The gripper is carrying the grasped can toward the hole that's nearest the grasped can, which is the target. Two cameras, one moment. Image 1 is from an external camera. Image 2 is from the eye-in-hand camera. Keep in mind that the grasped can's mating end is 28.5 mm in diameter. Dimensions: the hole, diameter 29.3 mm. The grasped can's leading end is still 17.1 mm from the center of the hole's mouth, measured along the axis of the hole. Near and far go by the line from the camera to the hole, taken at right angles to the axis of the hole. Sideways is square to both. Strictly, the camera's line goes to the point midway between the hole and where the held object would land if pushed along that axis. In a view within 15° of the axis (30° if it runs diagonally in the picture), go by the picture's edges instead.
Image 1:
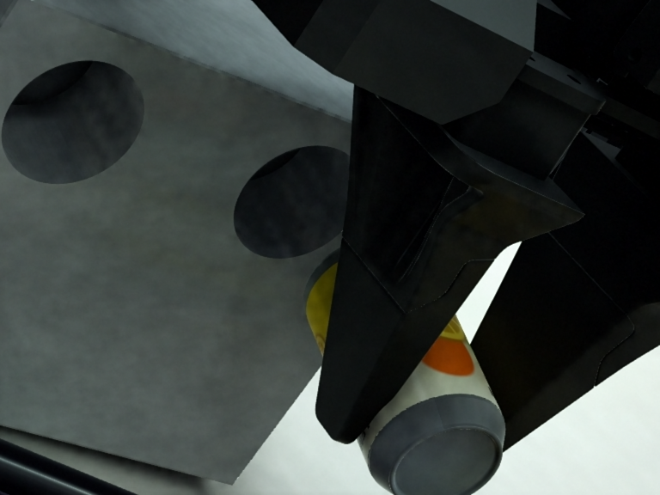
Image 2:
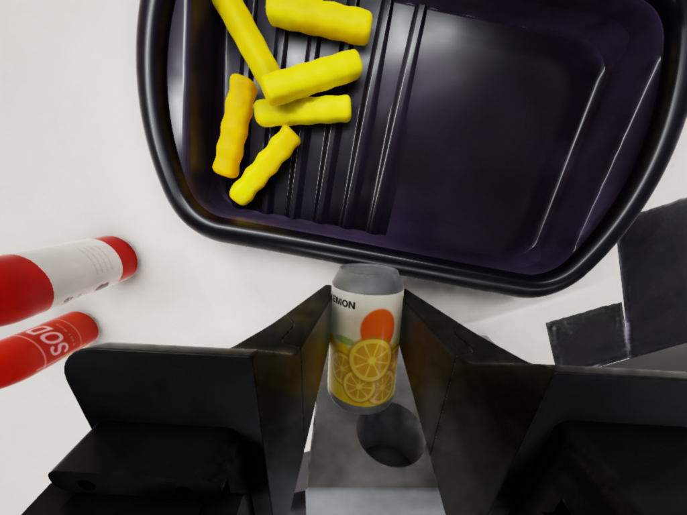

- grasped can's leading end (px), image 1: [366, 282]
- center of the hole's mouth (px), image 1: [298, 202]
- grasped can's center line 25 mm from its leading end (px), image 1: [402, 367]
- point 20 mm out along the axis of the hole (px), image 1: [334, 261]
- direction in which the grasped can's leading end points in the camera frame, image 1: [-0.28, -0.68, 0.68]
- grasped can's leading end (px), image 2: [360, 389]
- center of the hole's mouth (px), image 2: [390, 429]
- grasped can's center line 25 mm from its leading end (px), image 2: [364, 334]
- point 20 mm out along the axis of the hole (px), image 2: [393, 391]
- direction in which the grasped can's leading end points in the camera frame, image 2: [-0.05, 0.99, 0.15]
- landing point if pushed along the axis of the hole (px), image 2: [359, 421]
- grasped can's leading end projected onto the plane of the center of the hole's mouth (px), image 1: [335, 233]
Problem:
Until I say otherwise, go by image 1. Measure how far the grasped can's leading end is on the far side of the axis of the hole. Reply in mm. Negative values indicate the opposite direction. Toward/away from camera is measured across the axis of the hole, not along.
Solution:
+13.3
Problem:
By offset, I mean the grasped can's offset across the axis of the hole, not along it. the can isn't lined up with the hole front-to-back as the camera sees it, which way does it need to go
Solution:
forward, toward the camera
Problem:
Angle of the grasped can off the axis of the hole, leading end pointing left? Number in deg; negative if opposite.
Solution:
-6
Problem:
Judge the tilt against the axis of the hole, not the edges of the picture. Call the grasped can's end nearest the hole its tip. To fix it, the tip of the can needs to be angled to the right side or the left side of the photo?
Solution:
It needs to be angled to the left side.
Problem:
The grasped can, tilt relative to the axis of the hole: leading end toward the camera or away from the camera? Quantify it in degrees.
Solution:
toward, 2°
